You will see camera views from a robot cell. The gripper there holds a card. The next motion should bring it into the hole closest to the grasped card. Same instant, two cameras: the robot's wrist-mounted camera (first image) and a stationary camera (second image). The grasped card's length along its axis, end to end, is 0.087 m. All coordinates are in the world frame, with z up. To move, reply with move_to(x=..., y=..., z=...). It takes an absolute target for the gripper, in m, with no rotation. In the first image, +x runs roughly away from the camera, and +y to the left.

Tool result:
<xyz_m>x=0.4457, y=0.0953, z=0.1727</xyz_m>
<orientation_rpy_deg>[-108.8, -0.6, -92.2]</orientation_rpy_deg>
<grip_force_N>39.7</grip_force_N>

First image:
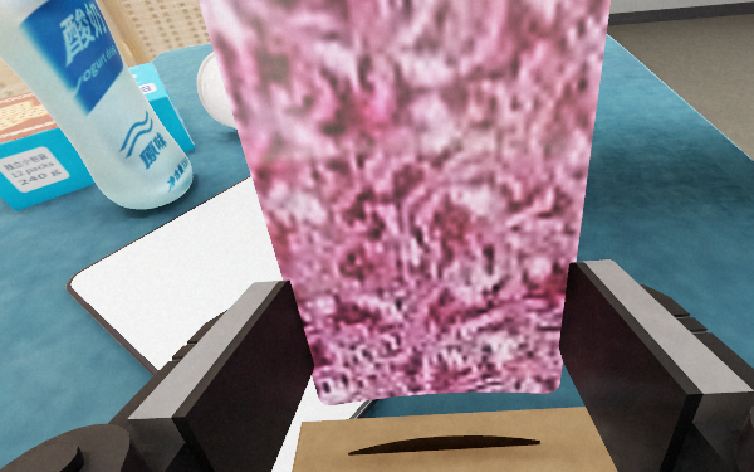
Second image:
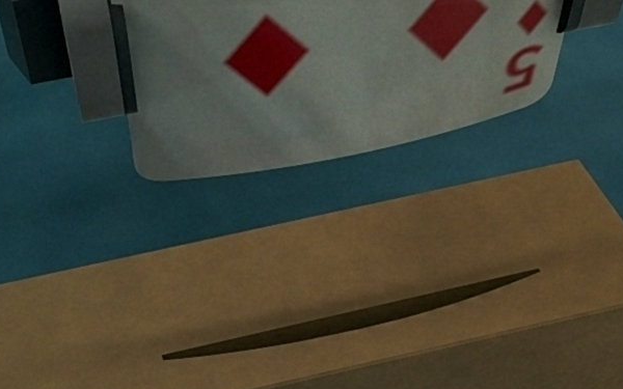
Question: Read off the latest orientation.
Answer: [-108.8, -0.6, -92.2]
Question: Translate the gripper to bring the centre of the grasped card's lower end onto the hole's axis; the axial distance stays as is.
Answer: move_to(x=0.4459, y=0.0948, z=0.1727)
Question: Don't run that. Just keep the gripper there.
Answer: move_to(x=0.4457, y=0.0953, z=0.1727)
